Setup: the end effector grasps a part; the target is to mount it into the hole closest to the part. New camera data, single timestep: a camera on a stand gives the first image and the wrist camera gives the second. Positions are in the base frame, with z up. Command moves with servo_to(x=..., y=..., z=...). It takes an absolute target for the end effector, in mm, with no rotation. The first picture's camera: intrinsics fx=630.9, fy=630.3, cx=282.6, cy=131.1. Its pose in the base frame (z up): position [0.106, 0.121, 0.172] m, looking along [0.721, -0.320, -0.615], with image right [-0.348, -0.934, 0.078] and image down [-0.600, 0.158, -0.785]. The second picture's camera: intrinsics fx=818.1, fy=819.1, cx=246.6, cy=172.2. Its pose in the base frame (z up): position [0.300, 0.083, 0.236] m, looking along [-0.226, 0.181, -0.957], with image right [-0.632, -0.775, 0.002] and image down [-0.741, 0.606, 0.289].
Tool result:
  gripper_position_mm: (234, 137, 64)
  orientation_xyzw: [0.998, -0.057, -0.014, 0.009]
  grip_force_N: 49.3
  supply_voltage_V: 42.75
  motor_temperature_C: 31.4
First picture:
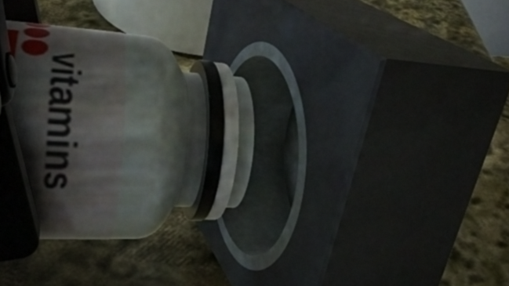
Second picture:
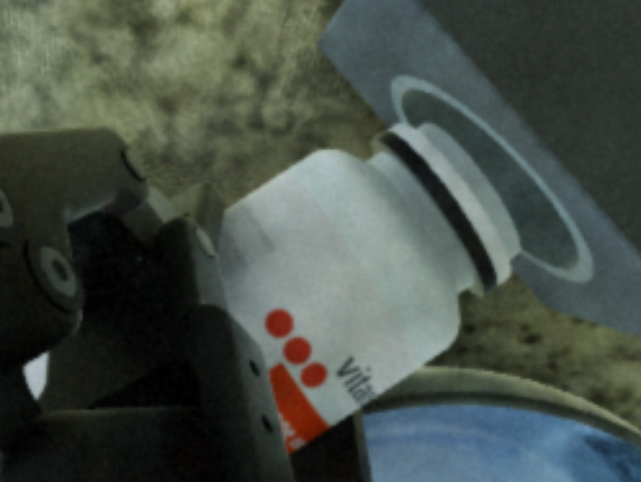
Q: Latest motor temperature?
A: 31.4 C
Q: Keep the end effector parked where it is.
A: servo_to(x=234, y=137, z=64)
